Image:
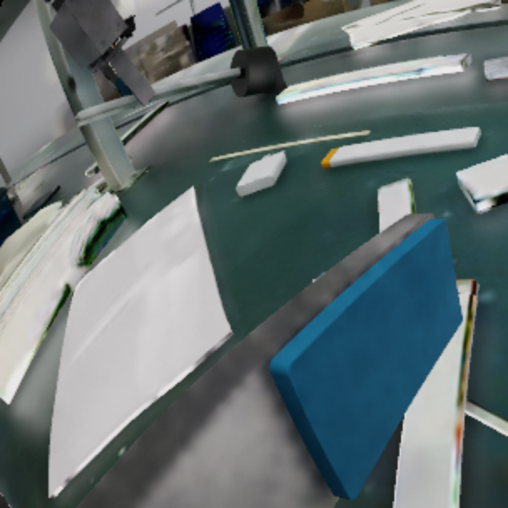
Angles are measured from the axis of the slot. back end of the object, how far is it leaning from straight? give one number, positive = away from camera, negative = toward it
-3.1°
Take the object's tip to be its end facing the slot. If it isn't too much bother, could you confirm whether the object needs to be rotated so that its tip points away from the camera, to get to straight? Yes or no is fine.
No
